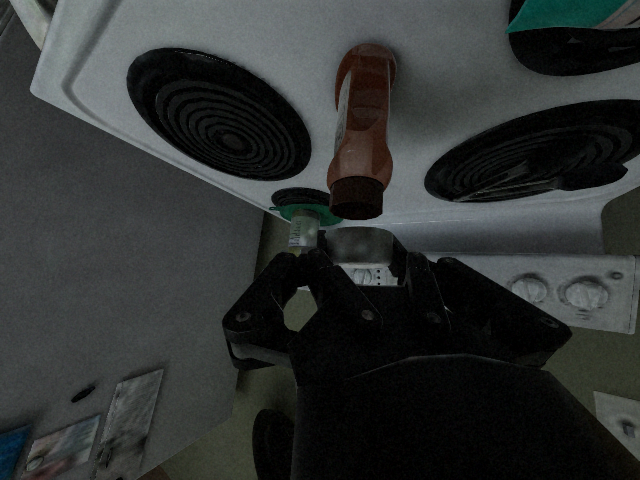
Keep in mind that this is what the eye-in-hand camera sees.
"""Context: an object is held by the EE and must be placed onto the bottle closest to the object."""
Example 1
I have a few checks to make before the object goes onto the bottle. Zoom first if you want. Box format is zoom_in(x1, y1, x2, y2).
zoom_in(320, 150, 440, 270)
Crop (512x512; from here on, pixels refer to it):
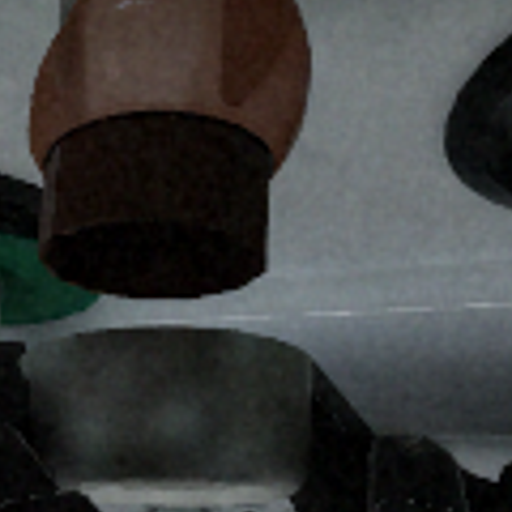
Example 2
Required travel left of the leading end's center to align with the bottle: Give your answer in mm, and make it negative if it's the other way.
3.1
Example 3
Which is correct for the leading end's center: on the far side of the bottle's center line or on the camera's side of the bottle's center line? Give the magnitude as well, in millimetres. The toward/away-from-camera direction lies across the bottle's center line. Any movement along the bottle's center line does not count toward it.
Can't tell exactly from this view: probably between 17.0 mm to the camera's side and 6.0 mm to the camera's side. A closer look or another angle would help.
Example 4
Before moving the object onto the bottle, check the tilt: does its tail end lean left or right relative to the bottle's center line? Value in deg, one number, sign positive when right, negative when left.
3
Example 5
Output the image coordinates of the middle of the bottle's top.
(150,264)
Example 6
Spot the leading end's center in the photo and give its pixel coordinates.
(159,367)
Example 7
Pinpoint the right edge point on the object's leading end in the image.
(309,368)
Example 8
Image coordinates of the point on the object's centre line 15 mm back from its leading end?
(159,445)
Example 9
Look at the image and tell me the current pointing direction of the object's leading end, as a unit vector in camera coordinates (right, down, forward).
[0.05, -0.97, 0.23]
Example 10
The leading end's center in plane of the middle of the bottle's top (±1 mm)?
No
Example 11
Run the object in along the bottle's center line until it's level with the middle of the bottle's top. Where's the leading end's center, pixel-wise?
(167,245)
